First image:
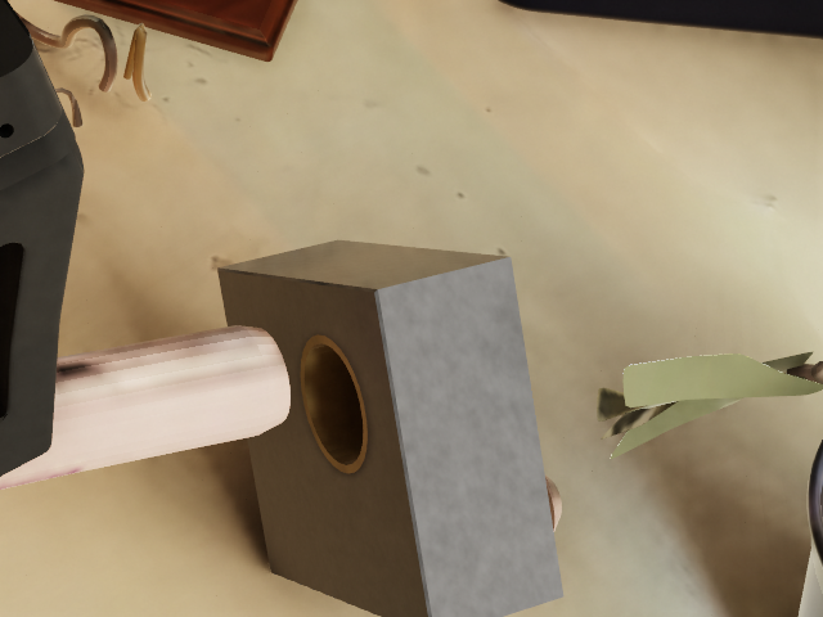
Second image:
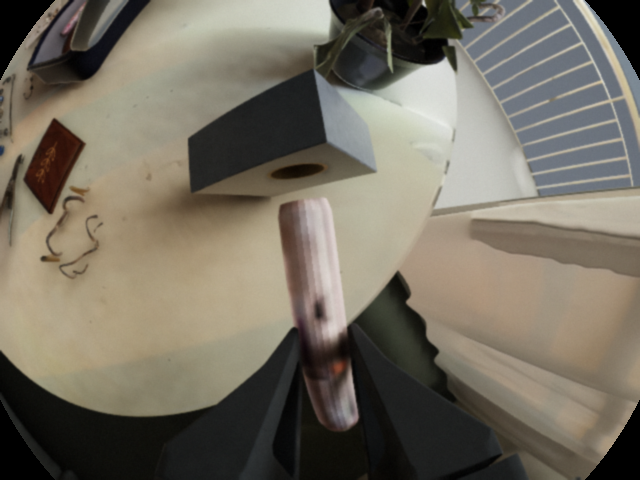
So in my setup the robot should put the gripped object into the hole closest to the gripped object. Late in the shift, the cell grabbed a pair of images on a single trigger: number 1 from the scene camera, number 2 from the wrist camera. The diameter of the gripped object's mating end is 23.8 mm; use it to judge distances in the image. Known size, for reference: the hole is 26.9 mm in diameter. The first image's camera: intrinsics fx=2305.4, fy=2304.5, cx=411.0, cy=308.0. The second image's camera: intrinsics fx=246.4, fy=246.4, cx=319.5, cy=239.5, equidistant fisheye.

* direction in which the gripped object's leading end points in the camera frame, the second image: [-0.15, -0.99, -0.03]
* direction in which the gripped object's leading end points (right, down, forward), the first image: [0.86, -0.21, 0.46]

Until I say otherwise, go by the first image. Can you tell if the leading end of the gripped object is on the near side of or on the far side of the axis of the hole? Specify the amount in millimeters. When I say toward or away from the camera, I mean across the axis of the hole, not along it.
near side, 9 mm
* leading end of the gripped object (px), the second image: (303, 202)
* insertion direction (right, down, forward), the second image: [-0.15, -0.99, -0.05]
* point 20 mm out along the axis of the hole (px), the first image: (250, 426)
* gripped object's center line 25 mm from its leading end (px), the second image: (311, 259)
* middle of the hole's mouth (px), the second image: (297, 172)

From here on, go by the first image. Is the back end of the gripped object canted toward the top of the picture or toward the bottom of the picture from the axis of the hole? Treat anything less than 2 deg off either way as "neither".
neither
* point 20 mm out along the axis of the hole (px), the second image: (303, 211)
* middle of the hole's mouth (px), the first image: (333, 404)
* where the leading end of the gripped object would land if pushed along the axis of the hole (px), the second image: (297, 164)
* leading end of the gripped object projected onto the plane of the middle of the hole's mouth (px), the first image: (339, 356)
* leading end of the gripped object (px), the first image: (268, 375)
